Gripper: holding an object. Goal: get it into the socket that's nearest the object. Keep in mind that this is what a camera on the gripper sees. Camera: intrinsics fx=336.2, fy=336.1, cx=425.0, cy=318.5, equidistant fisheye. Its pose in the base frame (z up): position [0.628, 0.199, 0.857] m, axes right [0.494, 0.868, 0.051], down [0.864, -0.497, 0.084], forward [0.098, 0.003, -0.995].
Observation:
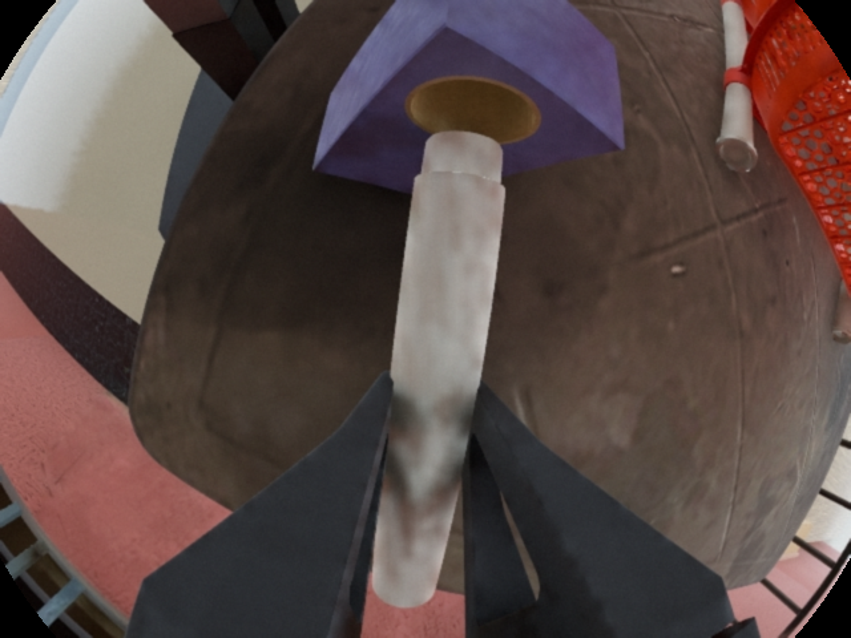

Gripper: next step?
Tilt the object's tail end 5.5° closer to the camera, pivoting on its leading end. Move the object 9.0 mm closer to the camera. Then push it straight in.

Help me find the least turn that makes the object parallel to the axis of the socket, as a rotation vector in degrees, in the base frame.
[-3, -4, -1]

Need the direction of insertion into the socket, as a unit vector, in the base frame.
[-0.80, 0.61, 0.00]

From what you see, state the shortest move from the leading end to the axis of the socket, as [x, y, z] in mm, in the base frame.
[0.0, 0.0, 9.0]

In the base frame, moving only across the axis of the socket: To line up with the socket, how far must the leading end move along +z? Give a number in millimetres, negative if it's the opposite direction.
9.0

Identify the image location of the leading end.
(464, 144)

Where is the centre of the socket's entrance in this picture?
(472, 115)

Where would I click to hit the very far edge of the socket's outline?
(469, 141)

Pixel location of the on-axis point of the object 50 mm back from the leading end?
(439, 343)

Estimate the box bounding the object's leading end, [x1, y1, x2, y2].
[426, 130, 503, 157]

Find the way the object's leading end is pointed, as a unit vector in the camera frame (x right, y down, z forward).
[0.12, -0.98, -0.17]

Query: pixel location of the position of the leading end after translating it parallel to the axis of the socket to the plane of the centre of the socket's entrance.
(466, 132)

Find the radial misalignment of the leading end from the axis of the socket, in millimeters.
9.0 mm
